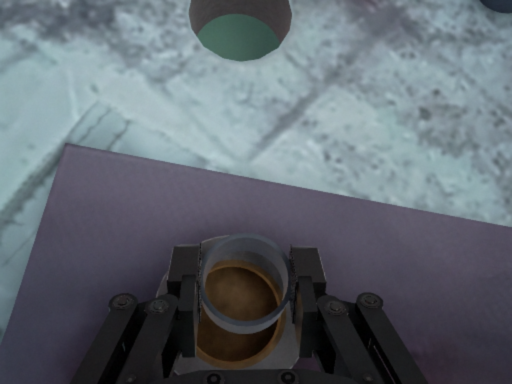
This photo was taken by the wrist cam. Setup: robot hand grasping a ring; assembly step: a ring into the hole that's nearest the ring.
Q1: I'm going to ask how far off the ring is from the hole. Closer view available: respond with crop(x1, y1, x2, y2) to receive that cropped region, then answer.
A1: crop(140, 154, 370, 384)
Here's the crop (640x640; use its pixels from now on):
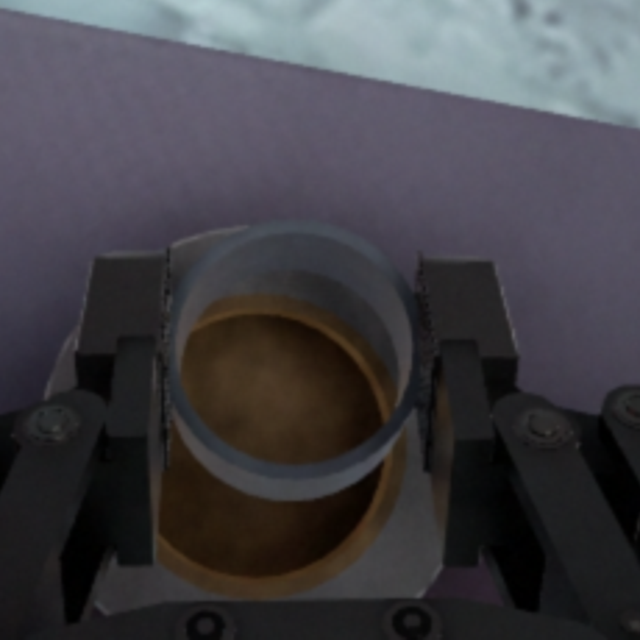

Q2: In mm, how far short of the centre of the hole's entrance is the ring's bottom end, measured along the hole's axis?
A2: Hard to tell from nearly end-on: about 0 to 15 mm. A look from the side would settle it.
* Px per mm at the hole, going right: 8.2
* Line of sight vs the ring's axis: 14°
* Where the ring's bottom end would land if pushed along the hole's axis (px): (288, 377)
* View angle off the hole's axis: 2°
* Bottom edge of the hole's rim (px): (257, 584)

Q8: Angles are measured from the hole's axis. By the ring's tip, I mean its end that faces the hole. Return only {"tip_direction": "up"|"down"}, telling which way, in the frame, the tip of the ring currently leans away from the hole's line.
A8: {"tip_direction": "down"}

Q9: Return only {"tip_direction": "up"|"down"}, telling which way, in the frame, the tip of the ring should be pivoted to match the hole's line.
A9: {"tip_direction": "up"}

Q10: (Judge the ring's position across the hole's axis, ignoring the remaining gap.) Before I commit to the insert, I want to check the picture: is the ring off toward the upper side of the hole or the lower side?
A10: It's off toward the upper side in the picture.

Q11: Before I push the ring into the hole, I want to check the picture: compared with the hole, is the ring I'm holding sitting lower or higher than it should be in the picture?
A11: higher
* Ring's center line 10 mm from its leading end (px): (293, 354)
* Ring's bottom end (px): (290, 375)

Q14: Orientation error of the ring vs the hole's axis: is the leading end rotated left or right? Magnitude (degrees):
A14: Right, 1°
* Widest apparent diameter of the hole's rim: 277 px
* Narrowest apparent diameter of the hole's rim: 268 px
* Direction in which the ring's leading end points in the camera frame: [-0.05, 0.40, 0.91]
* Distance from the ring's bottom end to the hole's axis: 8.7 mm
